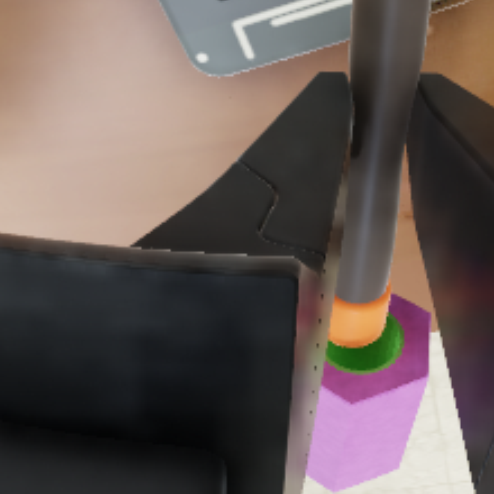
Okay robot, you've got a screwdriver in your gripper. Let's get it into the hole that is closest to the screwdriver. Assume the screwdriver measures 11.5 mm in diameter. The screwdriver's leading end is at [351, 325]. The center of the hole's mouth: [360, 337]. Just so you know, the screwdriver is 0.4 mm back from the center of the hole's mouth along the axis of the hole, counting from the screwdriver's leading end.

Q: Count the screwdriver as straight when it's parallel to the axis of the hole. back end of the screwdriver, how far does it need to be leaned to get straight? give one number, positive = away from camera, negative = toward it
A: -2°

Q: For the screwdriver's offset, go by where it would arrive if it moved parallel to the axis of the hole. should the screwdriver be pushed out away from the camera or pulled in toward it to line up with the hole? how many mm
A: pulled in toward the camera, 2.2 mm

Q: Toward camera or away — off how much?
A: 2.2 mm away from the camera.
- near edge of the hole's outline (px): [354, 370]
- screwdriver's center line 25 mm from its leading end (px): [364, 231]
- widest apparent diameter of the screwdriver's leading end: 65 px
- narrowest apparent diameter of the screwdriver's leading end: 50 px
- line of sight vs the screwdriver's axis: 37°
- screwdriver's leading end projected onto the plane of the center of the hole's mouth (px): [351, 326]
